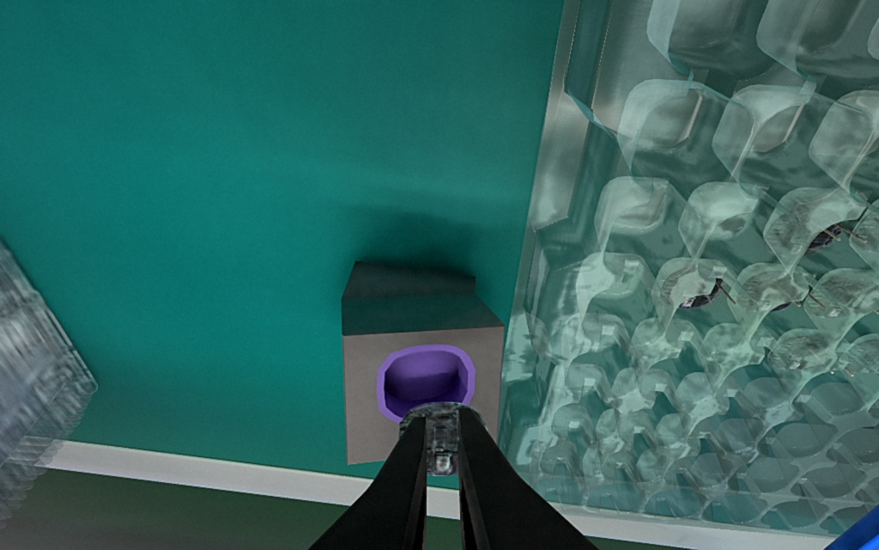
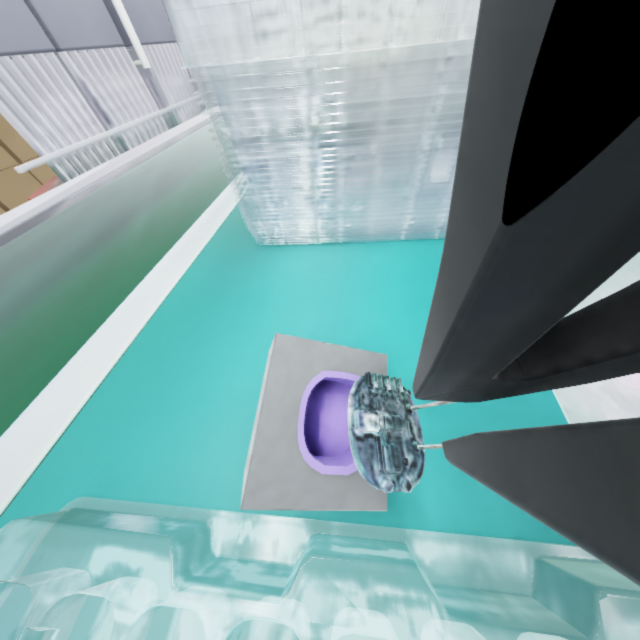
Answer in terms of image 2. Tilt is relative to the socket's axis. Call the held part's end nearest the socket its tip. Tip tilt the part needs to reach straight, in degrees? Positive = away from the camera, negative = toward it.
+7°
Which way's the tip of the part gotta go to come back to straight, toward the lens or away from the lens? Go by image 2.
Away
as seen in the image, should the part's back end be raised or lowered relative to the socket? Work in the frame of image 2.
it should be lowered.
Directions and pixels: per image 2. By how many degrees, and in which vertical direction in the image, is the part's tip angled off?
13° down
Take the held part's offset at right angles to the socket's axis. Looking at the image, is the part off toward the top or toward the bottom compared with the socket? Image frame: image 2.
It's off toward the top of the image.
